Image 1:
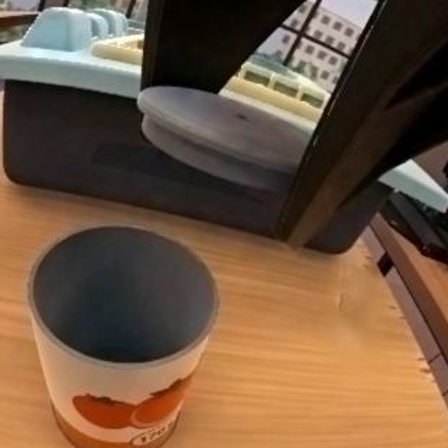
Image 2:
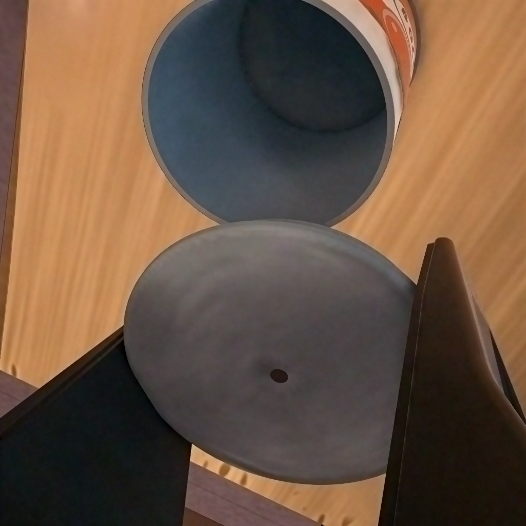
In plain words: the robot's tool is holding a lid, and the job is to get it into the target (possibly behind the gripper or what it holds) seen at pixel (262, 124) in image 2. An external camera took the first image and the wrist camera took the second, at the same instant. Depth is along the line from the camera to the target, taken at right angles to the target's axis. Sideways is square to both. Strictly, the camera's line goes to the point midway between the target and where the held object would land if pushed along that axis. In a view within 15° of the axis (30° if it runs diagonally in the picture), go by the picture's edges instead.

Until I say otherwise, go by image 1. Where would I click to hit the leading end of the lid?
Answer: (230, 146)
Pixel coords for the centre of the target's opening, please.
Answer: (125, 282)
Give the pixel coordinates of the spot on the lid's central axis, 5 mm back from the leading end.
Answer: (239, 127)
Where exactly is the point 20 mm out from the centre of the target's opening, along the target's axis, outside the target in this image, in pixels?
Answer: (138, 205)
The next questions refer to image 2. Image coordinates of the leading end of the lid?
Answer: (290, 341)
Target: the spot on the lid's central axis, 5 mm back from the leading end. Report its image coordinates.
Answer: (282, 364)
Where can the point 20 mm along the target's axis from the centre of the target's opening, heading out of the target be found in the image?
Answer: (225, 171)
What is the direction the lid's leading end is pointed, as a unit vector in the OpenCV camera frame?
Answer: [0.24, -0.54, 0.81]
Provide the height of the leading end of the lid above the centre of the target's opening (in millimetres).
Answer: 29.2 mm
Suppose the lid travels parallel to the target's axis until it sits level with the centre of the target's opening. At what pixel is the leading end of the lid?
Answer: (326, 242)
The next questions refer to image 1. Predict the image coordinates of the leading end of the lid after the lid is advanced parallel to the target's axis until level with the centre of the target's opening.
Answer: (194, 245)
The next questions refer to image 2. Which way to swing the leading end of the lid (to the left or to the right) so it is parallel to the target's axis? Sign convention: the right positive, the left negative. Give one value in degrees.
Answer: 2
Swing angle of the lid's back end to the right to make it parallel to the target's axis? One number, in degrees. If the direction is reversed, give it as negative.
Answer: -2
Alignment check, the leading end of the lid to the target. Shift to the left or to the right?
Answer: Left
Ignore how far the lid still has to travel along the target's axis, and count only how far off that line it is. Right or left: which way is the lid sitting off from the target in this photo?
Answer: right
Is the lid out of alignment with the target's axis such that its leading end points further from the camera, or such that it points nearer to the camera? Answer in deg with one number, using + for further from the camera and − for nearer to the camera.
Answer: 0
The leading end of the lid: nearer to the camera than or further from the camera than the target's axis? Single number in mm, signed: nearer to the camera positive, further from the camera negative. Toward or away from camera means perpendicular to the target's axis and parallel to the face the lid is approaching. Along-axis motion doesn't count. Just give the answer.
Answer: -14.7
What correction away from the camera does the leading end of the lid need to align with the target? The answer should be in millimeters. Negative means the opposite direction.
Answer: -14.7
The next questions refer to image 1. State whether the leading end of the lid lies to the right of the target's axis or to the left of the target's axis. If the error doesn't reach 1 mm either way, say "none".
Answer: Right
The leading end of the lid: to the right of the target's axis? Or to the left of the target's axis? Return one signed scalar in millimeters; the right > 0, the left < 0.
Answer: 14.6
